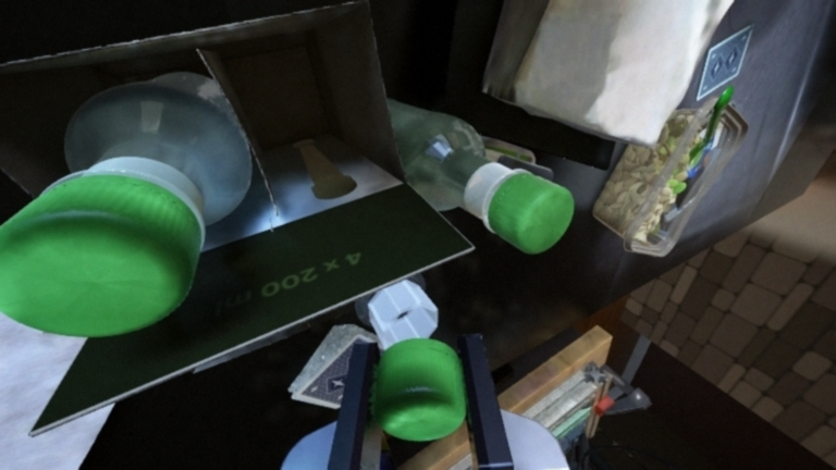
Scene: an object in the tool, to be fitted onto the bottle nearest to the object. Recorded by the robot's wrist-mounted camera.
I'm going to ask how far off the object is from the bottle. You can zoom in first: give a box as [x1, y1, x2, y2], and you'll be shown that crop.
[320, 260, 500, 440]
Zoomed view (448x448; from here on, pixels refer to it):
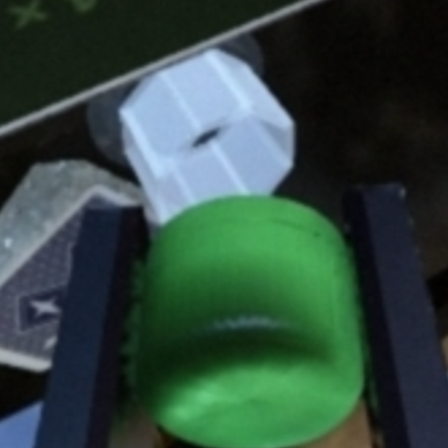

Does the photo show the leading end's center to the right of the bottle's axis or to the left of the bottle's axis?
left

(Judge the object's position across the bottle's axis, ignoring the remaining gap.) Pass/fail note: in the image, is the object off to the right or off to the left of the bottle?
Off to the left

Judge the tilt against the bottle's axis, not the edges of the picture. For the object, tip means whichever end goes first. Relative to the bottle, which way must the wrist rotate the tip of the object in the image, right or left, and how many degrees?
Left, 25 degrees

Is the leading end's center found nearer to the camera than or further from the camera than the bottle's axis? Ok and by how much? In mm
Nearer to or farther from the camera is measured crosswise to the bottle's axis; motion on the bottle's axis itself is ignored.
further, 10.0 mm

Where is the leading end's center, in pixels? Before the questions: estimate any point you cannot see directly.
[247, 262]

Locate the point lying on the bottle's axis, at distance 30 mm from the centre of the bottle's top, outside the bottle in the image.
[364, 385]

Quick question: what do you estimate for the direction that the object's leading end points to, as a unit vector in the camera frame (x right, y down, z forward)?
[-0.01, -0.51, 0.86]

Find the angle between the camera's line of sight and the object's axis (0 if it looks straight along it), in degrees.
54°

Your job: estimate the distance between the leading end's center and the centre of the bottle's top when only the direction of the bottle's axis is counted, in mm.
5.8 mm

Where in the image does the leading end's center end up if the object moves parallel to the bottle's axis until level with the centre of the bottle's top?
[228, 228]
